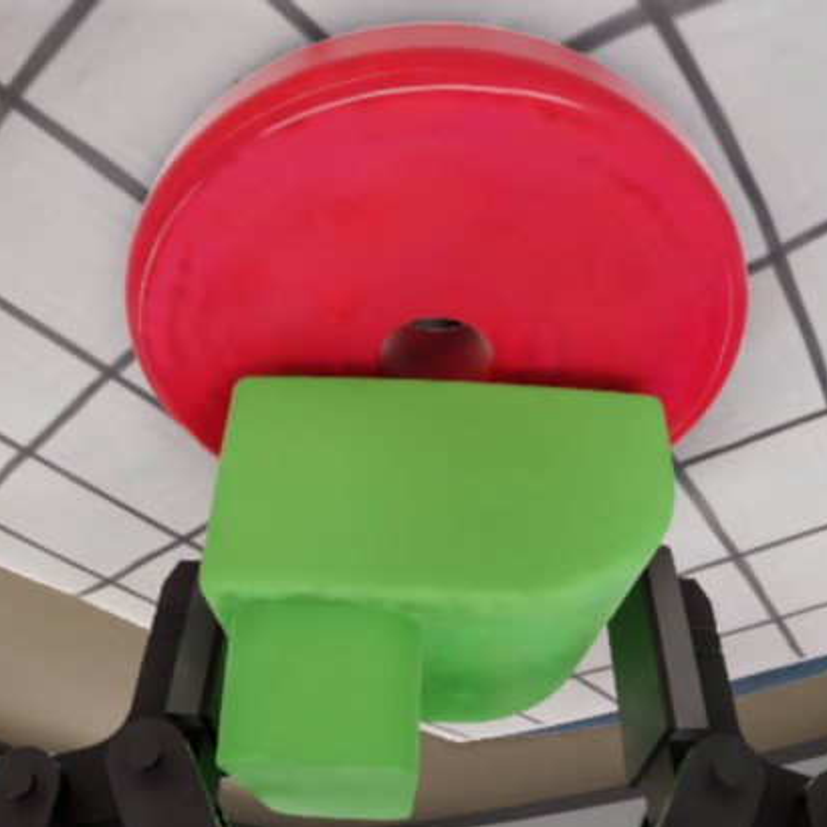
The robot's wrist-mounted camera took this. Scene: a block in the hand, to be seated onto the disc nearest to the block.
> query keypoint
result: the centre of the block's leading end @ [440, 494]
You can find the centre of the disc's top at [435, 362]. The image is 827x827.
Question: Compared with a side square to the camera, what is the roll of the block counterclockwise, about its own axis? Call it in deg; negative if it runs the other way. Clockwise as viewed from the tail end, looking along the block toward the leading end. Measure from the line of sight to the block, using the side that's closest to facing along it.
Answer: -2

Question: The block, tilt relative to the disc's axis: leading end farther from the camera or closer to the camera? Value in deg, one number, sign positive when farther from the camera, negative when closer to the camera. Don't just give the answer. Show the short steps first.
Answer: Leading end at [440, 494]
50 mm back along its center line: [434, 771]
If it were straight, that would be at [439, 766]
The difference has a component of 6.0 px farther from the camera
At about 1.63 px/mm, that's 6.0 / 1.63 = 3.7 mm
Its tail end leans asin(3.7 / 50) = 4° that way, so its leading end points closer to the camera
Final answer: -4

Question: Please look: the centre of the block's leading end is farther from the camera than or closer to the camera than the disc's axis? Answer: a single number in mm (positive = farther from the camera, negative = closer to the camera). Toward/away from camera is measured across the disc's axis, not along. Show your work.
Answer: Leading end at [440, 494], disc at [435, 362]
Gap along the axis ≈ 3.4 mm
Pushed straight on, it lands at [440, 479]
Its miss has a component of 116.1 px farther from the camera
Scale that way ≈ 3.85 px/mm
Offset = 116.1 / 3.85 = 30.2 mm
Final answer: 30.2

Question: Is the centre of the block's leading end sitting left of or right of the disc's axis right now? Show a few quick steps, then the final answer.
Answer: Leading end at [440, 494], disc at [435, 362]
Gap along the axis ≈ 3.4 mm
Pushed straight on, it lands at [440, 479]
Its miss has a component of 5.1 px right
Scale that way ≈ 5.97 px/mm
Offset = 5.1 / 5.97 = 0.9 mm
Final answer: right

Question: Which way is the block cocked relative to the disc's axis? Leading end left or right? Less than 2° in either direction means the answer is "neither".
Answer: neither

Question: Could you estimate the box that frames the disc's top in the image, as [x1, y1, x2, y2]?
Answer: [126, 73, 744, 528]

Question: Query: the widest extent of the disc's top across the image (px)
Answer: 618 px

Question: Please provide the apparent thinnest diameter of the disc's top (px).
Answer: 455 px

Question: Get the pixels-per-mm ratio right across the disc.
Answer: 6.6

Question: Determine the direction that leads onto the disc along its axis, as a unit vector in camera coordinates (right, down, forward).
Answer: [0.01, -0.88, 0.48]

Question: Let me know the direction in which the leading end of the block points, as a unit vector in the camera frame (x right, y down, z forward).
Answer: [0.02, -0.91, 0.42]

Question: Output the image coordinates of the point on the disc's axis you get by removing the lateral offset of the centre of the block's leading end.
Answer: [435, 378]
